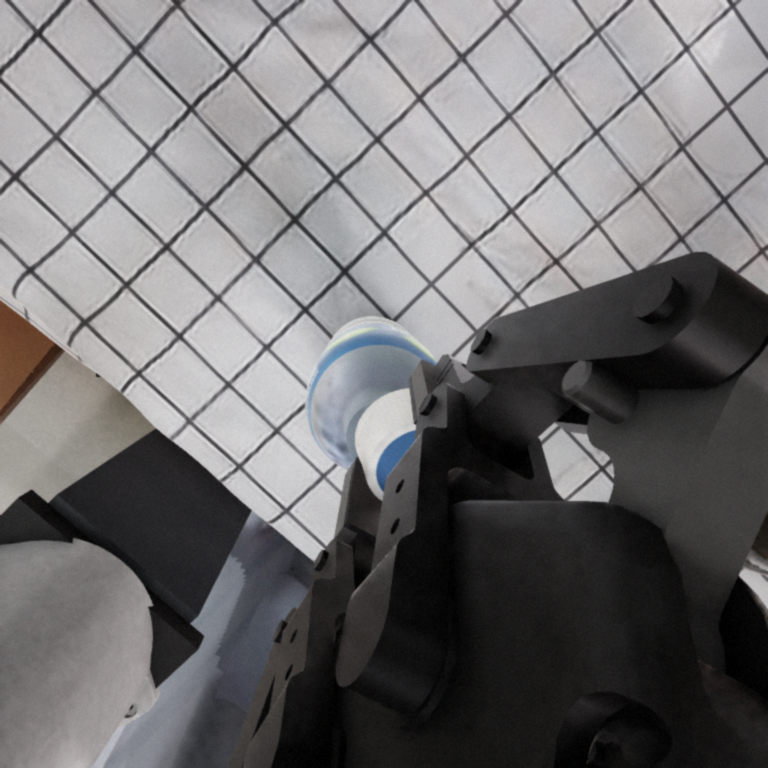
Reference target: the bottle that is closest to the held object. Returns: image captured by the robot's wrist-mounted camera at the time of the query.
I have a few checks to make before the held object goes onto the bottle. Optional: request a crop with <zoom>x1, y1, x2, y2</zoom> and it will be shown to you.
<zoom>290, 300, 530, 540</zoom>
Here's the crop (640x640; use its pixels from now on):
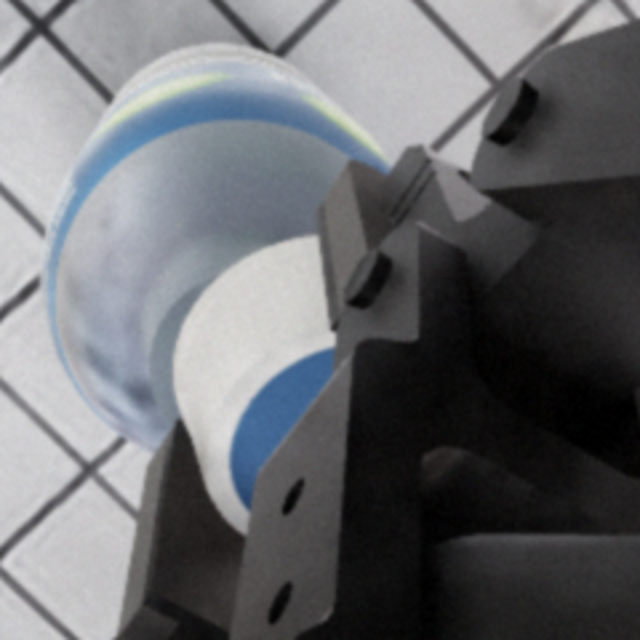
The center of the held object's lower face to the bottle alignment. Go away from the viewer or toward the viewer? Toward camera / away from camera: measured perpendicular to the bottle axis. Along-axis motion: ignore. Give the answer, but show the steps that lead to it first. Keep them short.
Leading end at [309, 357], bottle at [246, 367]
Gap along the axis ≈ 20.9 mm
Pushed straight on, it lands at [296, 313]
Its miss has a component of 42.2 px toward the viewer
Scale that way ≈ 7.58 px/mm
Offset = 42.2 / 7.58 = 5.6 mm
So: away
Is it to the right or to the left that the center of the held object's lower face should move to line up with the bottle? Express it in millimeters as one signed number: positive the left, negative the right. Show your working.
Leading end at [309, 357], bottle at [246, 367]
Gap along the axis ≈ 20.9 mm
Pushed straight on, it lands at [296, 313]
Its miss has a component of 59.7 px to the right
Scale that way ≈ 7.83 px/mm
Offset = 59.7 / 7.83 = 7.6 mm
So: 7.6
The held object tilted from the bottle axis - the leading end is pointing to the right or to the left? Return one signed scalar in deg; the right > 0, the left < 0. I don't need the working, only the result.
-5
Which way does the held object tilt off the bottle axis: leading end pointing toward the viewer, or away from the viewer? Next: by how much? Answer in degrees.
toward, 18°
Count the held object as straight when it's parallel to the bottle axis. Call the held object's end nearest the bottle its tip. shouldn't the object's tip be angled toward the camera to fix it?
no
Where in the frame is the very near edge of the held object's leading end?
[290, 238]
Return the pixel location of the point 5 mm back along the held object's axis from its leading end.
[320, 381]
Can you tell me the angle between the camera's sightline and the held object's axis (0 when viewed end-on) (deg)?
35°
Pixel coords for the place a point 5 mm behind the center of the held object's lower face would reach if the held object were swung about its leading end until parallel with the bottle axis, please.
[313, 370]
